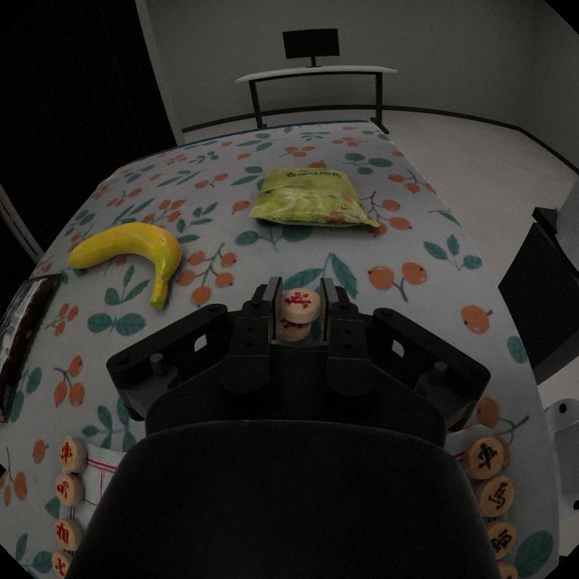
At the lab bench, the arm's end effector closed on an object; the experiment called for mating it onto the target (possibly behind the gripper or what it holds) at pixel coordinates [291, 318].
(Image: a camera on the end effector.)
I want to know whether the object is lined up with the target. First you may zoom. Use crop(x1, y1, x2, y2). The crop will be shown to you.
crop(260, 270, 360, 370)
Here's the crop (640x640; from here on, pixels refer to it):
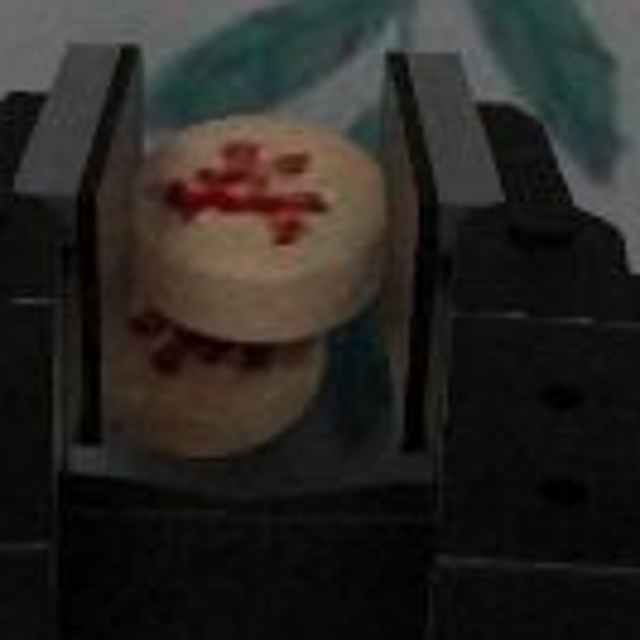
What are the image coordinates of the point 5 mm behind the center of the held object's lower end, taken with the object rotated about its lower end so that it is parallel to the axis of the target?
[253, 234]
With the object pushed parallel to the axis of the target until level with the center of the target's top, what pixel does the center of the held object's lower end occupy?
[268, 328]
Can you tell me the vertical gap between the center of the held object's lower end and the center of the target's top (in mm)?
11 mm
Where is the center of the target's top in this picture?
[200, 312]
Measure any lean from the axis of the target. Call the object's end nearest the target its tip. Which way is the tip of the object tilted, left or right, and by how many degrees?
Left, 8 degrees
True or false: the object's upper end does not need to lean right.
true
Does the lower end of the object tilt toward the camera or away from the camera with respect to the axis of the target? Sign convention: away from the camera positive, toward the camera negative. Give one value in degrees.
-15
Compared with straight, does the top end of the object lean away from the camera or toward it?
away
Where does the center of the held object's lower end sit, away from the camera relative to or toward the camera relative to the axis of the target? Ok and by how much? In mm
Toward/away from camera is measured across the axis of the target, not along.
toward, 4 mm
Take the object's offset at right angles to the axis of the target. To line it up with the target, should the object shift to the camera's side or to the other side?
the other side
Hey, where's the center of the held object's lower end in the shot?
[258, 264]
